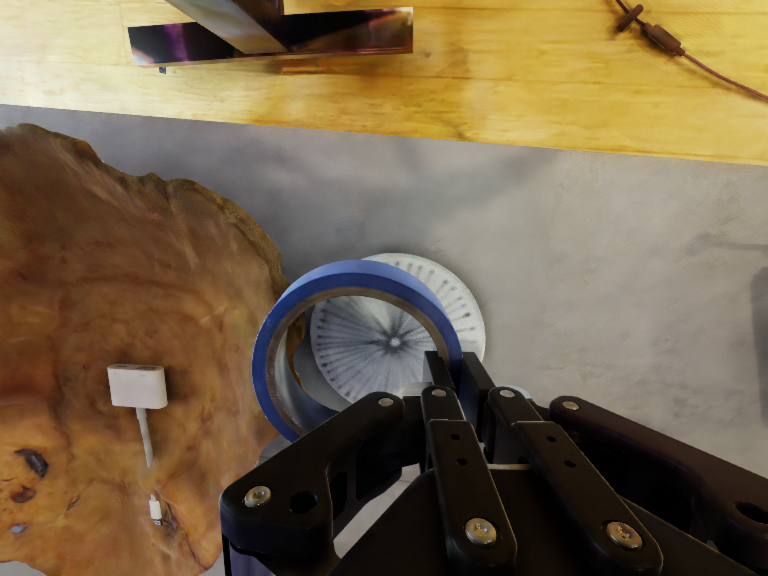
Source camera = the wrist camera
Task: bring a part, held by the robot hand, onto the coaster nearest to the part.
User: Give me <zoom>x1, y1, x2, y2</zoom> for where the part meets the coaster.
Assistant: <zoom>170, 150, 590, 570</zoom>
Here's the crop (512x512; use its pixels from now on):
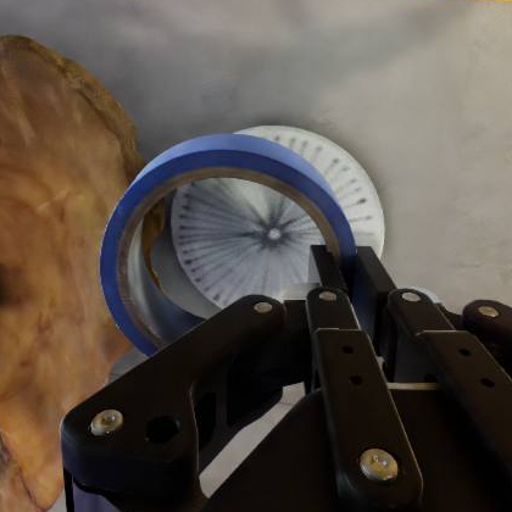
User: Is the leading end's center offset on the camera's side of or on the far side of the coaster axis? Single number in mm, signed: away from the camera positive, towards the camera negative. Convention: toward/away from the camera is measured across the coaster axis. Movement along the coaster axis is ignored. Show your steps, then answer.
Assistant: Leading end at (231, 245), coaster at (274, 233)
Gap along the axis ≈ 33.4 mm
Pushed straight on, it lands at (244, 214)
Its miss has a component of 9.0 px towards the camera
Scale that way ≈ 1.89 px/mm
Offset = 9.0 / 1.89 = 4.8 mm
Final answer: -4.8
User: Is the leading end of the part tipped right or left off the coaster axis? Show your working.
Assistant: Leading end at (231, 245)
20 mm back along its center line: (228, 270)
If it were straight, that would be at (221, 270)
The difference has a component of 6.8 px right
At about 2.72 px/mm, that's 6.8 / 2.72 = 2.5 mm
Its rear end leans asin(2.5 / 20) = 7° that way, so its leading end points left
Final answer: Left
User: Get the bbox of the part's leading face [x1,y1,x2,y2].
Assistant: [117, 133, 345, 341]
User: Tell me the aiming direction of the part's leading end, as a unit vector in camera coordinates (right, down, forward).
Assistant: [0.00, -0.30, 0.95]
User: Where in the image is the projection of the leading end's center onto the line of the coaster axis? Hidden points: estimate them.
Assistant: (266, 267)
